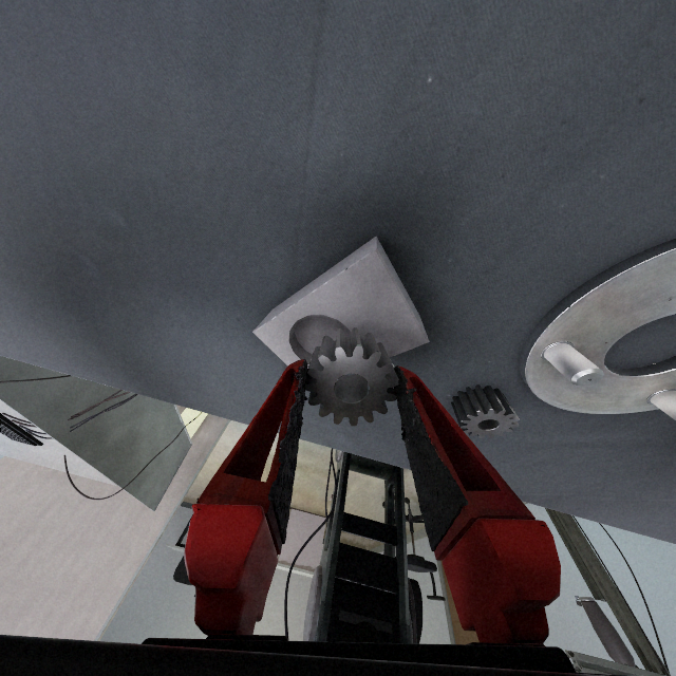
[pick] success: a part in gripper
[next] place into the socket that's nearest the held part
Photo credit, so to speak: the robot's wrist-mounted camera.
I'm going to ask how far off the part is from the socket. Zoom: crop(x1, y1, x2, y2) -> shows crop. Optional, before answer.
crop(230, 260, 480, 510)
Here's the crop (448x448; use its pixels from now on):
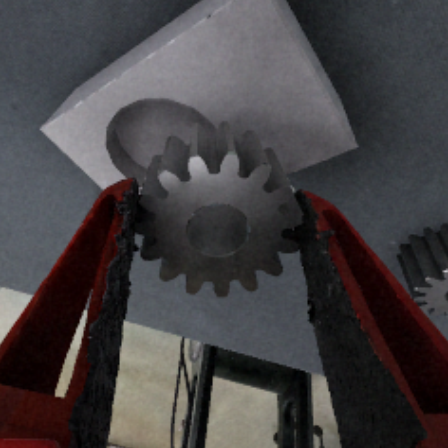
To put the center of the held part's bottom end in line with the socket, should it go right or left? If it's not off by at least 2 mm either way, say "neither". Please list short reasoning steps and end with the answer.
Leading end at [214, 184], socket at [164, 151]
Gap along the axis ≈ 17.8 mm
Pushed straight in, it lands at [219, 150]
Its miss has a component of 53.5 px right
Scale that way ≈ 2.79 px/mm
Offset = 53.5 / 2.79 = 19.2 mm
Final answer: left
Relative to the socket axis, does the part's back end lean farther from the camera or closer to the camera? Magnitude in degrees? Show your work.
Leading end at [214, 184]
20 mm back along its center line: [217, 219]
If it were straight, that would be at [206, 235]
The difference has a component of 14.9 px closer to the camera
At about 2.52 px/mm, that's 14.9 / 2.52 = 5.9 mm
Its back end leans asin(5.9 / 20) = 17° that way, so its leading end points farther from the camera
Final answer: closer, 17°
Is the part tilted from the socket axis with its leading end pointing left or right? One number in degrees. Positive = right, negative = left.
-4
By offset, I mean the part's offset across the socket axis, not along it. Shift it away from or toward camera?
Away
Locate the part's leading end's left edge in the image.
[147, 170]
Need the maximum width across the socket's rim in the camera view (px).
121 px
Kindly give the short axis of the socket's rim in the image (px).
93 px
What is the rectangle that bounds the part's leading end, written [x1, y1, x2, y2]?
[146, 120, 282, 241]
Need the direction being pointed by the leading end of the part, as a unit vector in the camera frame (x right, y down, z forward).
[0.02, -0.34, 0.94]
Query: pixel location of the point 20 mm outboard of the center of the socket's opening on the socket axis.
[150, 189]
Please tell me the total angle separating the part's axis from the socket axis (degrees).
18°
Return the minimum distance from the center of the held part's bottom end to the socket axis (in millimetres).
20.2 mm
